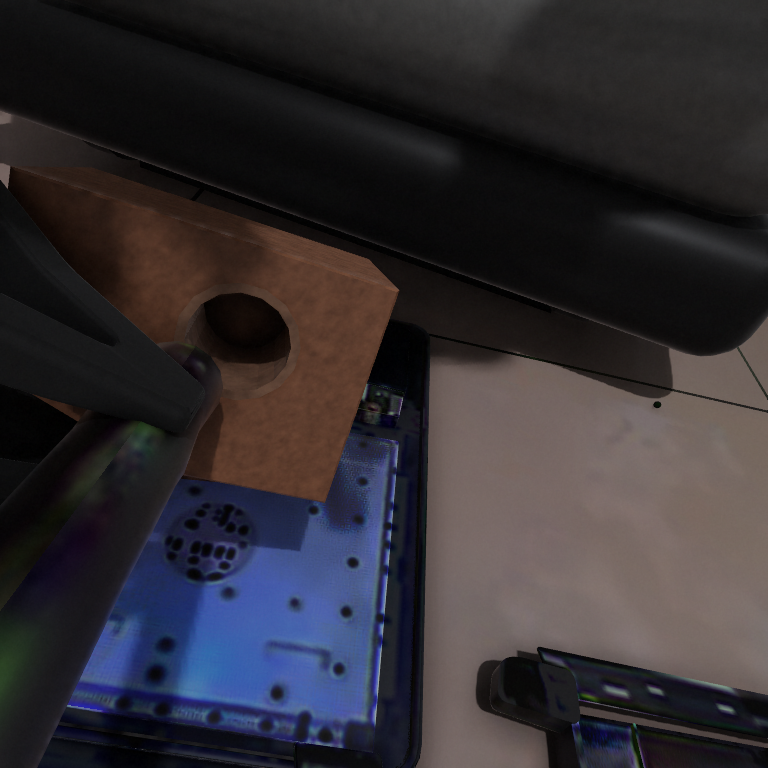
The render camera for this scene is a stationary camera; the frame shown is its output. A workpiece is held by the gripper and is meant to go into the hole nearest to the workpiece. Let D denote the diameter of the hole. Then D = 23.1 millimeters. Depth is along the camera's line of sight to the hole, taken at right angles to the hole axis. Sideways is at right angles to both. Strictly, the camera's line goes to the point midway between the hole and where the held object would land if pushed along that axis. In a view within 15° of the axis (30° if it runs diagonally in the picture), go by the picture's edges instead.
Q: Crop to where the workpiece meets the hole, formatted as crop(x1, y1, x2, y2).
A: crop(0, 160, 420, 580)
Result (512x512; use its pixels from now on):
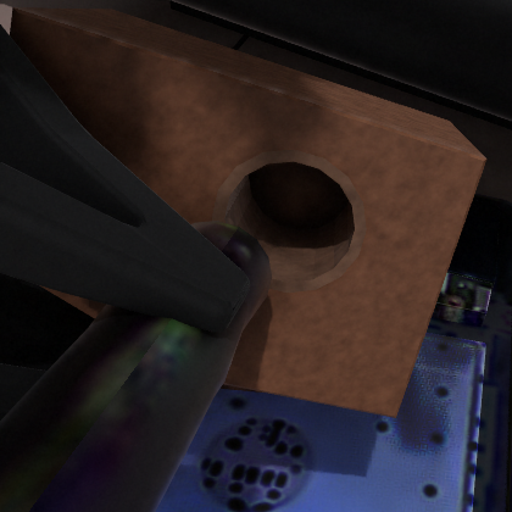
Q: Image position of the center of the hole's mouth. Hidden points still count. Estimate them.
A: [290, 224]
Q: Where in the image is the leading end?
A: [218, 270]
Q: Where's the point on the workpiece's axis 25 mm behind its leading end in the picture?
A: [178, 326]
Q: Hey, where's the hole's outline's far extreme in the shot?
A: [269, 278]
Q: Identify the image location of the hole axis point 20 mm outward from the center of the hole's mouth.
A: [281, 260]
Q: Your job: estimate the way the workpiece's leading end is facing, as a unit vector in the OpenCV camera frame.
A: [-0.14, -0.31, 0.94]
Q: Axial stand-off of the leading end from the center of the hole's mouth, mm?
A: 8.2 mm
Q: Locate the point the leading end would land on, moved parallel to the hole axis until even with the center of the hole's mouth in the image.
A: [225, 254]
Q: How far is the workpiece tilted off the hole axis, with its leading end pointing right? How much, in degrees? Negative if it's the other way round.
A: 3
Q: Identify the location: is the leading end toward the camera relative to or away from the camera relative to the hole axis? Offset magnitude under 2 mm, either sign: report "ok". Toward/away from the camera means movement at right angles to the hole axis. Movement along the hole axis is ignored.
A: Away
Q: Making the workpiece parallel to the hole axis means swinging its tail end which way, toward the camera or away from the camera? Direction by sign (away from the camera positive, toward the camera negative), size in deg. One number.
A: 2
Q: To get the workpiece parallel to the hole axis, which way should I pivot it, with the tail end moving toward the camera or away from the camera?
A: Away
